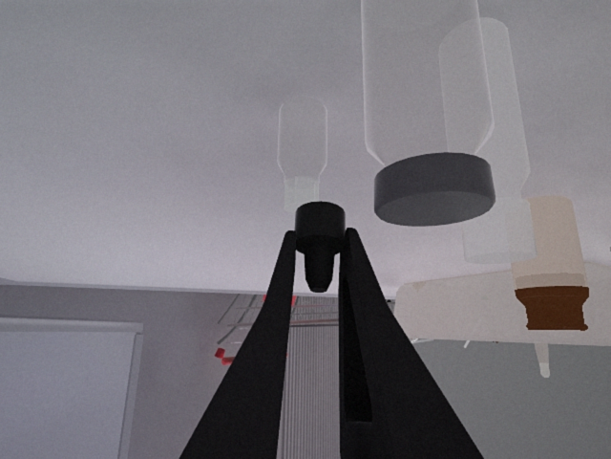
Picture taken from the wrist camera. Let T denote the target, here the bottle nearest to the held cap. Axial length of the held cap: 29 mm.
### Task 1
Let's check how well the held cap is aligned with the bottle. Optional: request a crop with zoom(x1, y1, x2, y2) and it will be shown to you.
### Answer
zoom(240, 160, 390, 310)
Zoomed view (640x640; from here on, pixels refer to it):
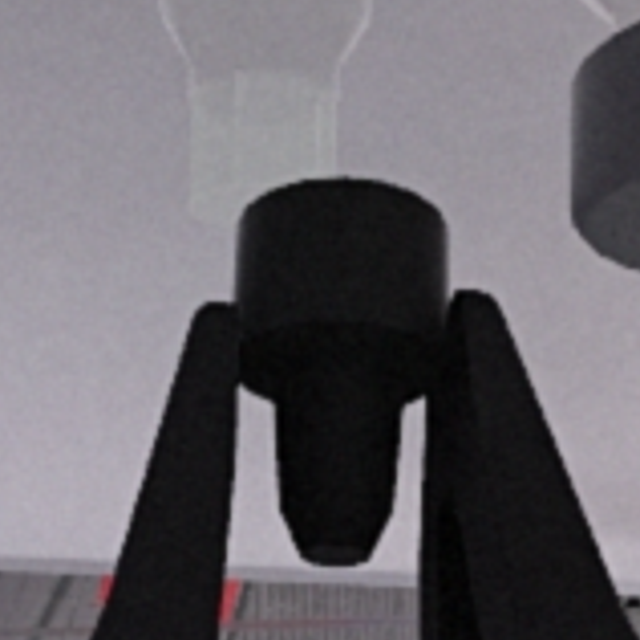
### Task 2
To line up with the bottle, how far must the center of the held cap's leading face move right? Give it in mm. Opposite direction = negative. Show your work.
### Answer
Leading end at (341, 231), bottle at (262, 208)
Gap along the axis ≈ 3.6 mm
Pushed straight on, it lands at (342, 192)
Its miss has a component of 79.4 px right
Scale that way ≈ 11.21 px/mm
Offset = 79.4 / 11.21 = 7.1 mm
=> -7.1
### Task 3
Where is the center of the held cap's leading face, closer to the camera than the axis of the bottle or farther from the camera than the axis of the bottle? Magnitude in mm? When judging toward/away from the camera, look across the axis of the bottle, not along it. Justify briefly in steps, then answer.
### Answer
Leading end at (341, 231), bottle at (262, 208)
Gap along the axis ≈ 3.6 mm
Pushed straight on, it lands at (342, 192)
Its miss has a component of 17.8 px closer to the camera
Scale that way ≈ 3.71 px/mm
Offset = 17.8 / 3.71 = 4.8 mm
=> closer, 4.8 mm
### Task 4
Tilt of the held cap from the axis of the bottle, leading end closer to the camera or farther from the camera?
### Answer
farther
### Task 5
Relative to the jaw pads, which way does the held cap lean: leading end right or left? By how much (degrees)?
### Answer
0°
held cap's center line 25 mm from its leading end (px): (340, 506)
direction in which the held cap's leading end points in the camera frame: [0.02, -0.89, 0.46]
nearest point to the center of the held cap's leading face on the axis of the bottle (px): (261, 247)
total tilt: 12°
